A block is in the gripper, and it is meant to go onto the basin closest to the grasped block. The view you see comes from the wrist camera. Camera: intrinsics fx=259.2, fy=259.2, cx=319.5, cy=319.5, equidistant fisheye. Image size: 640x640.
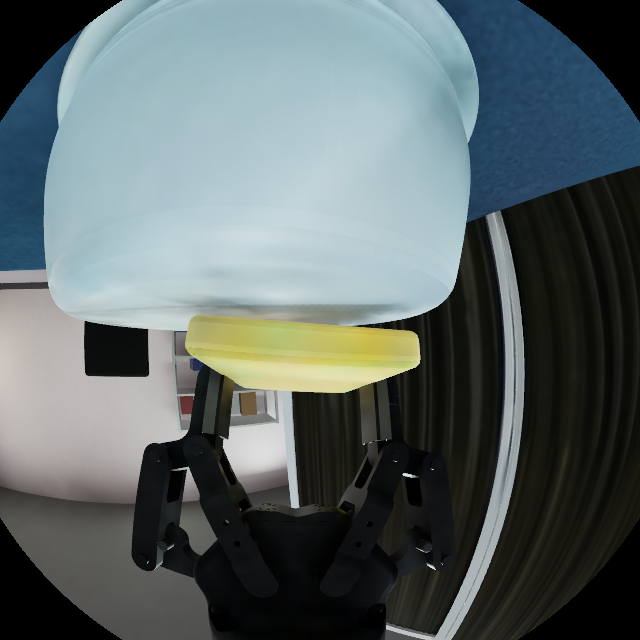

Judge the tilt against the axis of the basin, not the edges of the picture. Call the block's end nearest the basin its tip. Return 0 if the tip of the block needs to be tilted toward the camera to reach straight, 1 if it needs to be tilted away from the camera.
0
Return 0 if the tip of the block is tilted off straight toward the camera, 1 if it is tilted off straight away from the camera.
1
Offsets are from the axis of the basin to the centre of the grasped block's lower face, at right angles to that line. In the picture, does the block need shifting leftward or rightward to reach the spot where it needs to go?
It needs shifting leftward.
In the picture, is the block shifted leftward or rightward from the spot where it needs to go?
It's shifted rightward.
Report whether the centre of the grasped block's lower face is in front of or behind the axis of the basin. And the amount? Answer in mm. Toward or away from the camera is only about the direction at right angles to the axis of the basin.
Can't tell exactly from this view: probably between 14.0 mm in front and 2.0 mm behind. I'd look again from closer, or from another side.
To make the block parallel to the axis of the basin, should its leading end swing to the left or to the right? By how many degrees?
5.9 deg left
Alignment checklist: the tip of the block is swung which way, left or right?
right
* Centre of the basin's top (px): [250, 321]
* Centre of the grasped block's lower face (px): [299, 357]
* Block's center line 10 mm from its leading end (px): [298, 378]
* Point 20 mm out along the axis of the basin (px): [251, 362]
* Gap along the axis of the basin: 18.1 mm
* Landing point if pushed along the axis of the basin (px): [298, 319]
